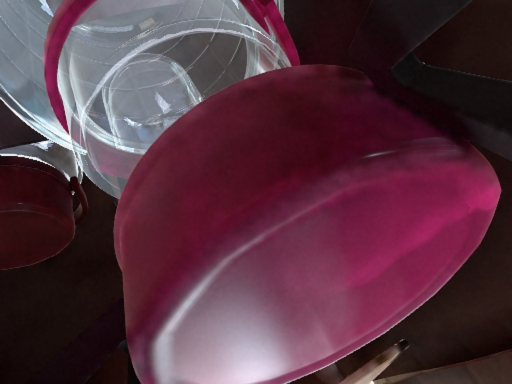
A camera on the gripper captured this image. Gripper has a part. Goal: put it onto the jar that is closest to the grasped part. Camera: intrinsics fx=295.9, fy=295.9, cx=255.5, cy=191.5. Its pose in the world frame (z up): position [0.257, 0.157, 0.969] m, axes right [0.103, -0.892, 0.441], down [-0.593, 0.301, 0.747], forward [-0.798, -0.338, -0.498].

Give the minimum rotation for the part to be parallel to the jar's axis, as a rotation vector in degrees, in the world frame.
[6, -13, 0]
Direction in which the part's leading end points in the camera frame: [-0.36, -0.62, 0.70]
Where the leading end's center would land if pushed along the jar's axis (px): (224, 128)
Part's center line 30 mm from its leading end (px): (322, 290)
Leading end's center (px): (280, 220)

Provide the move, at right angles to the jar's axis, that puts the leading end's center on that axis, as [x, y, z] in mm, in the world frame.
[-1.7, 11.2, 0.0]

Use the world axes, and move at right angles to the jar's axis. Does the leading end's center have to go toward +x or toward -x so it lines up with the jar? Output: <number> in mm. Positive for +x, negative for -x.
-1.7

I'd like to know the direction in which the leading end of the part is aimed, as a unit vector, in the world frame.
[-0.23, -0.11, -0.97]
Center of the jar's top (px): (201, 137)
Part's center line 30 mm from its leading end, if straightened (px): (326, 295)

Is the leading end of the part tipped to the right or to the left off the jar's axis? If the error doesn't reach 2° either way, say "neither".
neither

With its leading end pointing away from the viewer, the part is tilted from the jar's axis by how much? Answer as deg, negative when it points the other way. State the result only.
14

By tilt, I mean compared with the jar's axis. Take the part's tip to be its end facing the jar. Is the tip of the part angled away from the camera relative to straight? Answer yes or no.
yes
